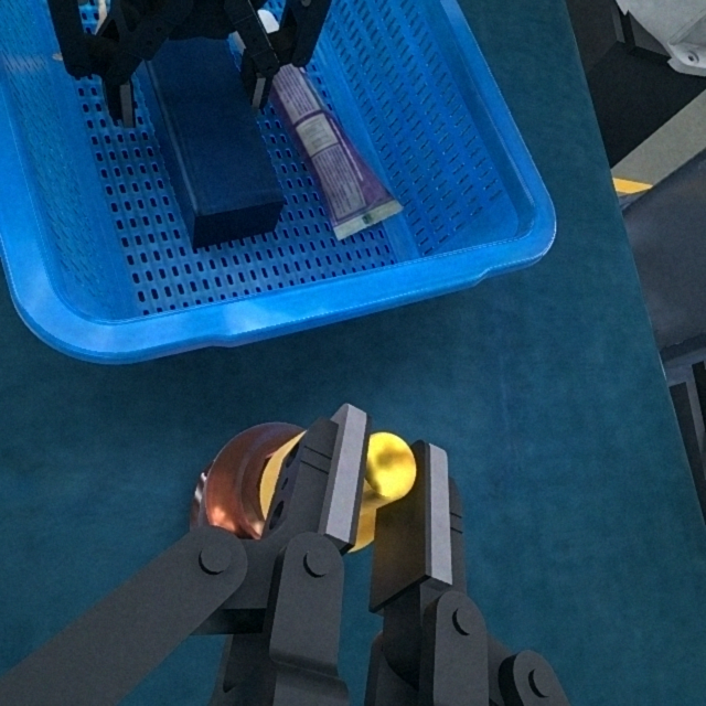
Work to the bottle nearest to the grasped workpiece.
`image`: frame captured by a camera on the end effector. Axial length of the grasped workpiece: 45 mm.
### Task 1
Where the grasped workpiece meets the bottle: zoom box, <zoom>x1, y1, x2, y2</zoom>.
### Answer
<zoom>190, 400, 420, 630</zoom>
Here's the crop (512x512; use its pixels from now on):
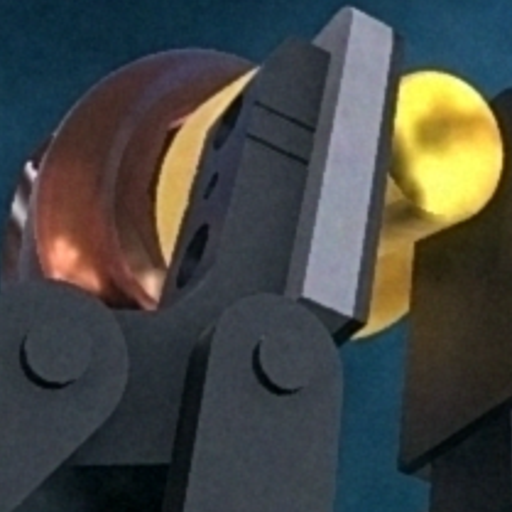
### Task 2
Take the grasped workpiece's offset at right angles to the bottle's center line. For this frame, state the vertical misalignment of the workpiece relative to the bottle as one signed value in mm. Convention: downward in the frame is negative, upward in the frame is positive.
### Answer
-5 mm
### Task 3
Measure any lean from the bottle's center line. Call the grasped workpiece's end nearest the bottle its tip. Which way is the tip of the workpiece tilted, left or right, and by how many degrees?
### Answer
Left, 9 degrees
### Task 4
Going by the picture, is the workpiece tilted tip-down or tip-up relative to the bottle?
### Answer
tip-down
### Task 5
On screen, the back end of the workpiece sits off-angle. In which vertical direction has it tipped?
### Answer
Up
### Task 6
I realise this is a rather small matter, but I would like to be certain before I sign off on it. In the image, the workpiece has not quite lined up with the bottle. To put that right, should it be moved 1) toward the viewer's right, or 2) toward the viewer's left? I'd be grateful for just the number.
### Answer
2
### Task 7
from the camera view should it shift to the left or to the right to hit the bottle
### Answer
to the left
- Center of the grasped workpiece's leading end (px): [277, 211]
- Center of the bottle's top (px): [235, 185]
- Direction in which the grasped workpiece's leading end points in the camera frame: [-0.45, 0.37, 0.81]
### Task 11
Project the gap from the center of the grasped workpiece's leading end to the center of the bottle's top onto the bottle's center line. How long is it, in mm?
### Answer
Can't tell exactly from nearly end-on: about 8 to 28 mm. A look from the side would settle it.
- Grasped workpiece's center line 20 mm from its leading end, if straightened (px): [318, 197]
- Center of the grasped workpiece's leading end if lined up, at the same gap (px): [266, 170]
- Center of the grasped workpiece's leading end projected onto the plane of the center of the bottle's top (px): [245, 222]
